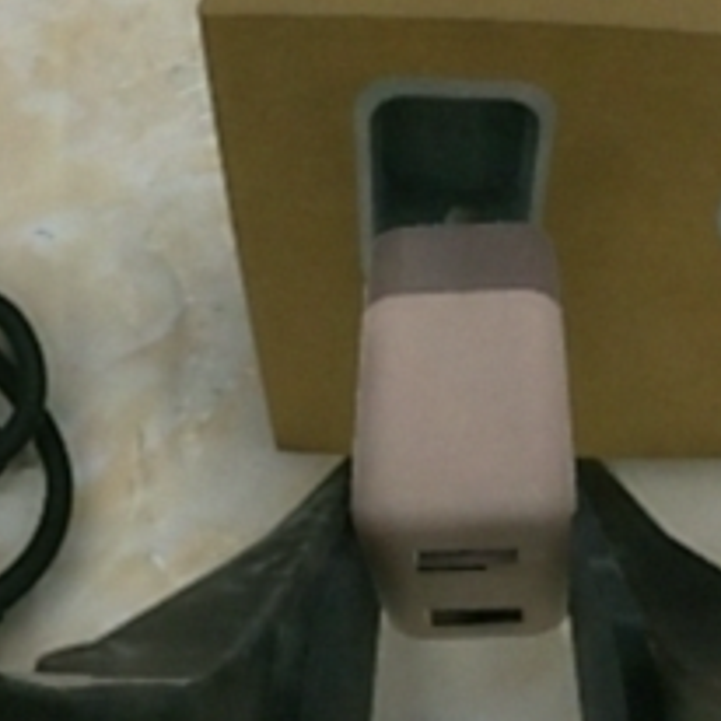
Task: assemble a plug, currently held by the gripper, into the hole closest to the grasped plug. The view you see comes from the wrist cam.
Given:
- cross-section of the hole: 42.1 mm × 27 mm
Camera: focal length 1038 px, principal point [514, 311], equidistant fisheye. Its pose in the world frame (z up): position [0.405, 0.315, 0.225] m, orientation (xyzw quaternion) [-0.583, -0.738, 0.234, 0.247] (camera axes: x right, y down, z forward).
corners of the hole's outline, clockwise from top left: [368, 94], [543, 100], [521, 280], [374, 276]
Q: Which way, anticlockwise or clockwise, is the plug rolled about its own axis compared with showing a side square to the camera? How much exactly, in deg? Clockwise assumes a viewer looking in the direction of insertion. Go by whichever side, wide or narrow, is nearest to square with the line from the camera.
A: 2.9° anticlockwise
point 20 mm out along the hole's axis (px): [450, 285]
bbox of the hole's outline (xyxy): [368, 94, 543, 280]
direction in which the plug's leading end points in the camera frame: [-0.04, -0.78, 0.63]
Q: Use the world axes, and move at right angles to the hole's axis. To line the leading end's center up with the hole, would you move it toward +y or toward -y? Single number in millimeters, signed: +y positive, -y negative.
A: -3
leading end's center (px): [467, 234]
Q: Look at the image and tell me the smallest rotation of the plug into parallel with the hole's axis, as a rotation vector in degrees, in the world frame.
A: [0, 0, 0]
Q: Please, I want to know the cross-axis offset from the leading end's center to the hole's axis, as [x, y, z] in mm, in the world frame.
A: [0.6, -2.6, 0.9]
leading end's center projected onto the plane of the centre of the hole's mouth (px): [467, 199]
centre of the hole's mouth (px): [451, 195]
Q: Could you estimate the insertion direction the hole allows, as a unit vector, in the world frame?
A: [-0.97, -0.23, 0.00]
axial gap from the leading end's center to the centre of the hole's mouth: 8 mm
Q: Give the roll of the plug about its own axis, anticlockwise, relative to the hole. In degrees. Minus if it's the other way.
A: 5.5
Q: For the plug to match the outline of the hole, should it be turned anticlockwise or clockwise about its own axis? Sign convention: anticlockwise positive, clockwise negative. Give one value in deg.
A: -5.5
